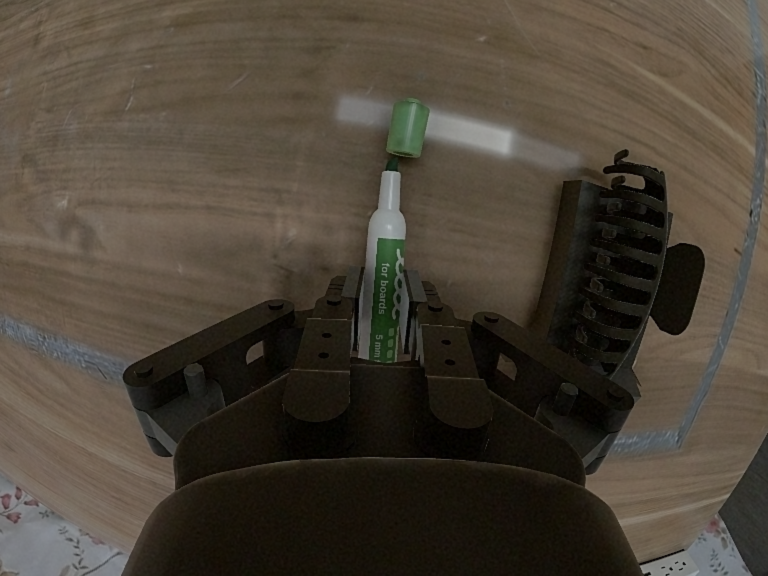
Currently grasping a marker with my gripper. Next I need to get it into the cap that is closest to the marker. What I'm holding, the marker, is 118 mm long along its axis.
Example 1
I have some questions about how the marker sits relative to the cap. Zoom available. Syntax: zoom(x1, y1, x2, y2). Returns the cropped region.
zoom(330, 80, 460, 210)
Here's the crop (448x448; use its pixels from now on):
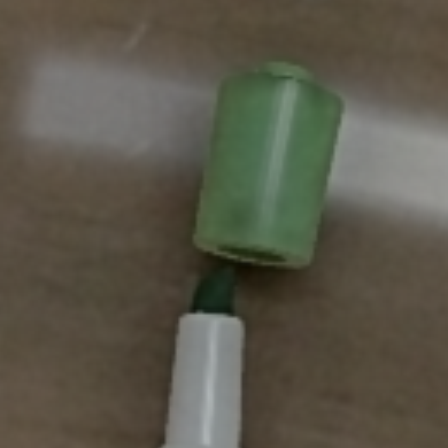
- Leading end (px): (222, 267)
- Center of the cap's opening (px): (251, 254)
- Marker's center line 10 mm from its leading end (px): (216, 344)
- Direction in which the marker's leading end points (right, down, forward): [0.07, -0.98, -0.17]
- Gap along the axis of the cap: 3.7 mm
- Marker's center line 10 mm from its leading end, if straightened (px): (207, 344)
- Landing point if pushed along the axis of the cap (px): (227, 238)
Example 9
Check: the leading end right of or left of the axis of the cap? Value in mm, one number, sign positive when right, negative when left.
-3.4
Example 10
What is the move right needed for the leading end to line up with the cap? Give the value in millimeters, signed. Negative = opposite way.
3.4
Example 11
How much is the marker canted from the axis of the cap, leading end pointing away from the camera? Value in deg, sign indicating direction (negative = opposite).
4
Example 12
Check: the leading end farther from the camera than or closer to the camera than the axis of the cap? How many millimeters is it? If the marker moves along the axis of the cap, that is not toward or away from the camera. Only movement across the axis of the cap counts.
Hard to tell from this view: somewhere between 20.0 mm closer and 6.0 mm closer. A closer look or another angle would help.
